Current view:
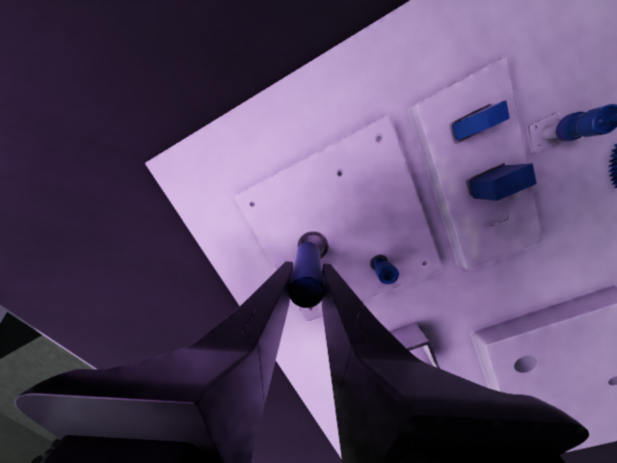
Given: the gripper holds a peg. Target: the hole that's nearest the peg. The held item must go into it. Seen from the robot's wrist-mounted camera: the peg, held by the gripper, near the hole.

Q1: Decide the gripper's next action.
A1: Shift the peg 2.9 mm to the right and 3.6 mm toward the viewer. Then push it straight in.

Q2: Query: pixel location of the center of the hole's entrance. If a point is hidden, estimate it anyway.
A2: (312, 246)

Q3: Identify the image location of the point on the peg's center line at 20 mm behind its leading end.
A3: (307, 264)

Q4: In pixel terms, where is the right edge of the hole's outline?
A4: (324, 247)

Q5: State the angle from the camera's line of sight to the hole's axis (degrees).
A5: 20

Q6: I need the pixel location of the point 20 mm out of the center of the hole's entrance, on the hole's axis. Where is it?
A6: (312, 257)

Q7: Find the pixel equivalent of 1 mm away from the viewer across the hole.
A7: 1.3

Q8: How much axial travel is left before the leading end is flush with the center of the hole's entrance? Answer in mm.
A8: 2.4 mm

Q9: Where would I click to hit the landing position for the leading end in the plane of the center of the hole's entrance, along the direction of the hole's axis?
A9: (308, 251)
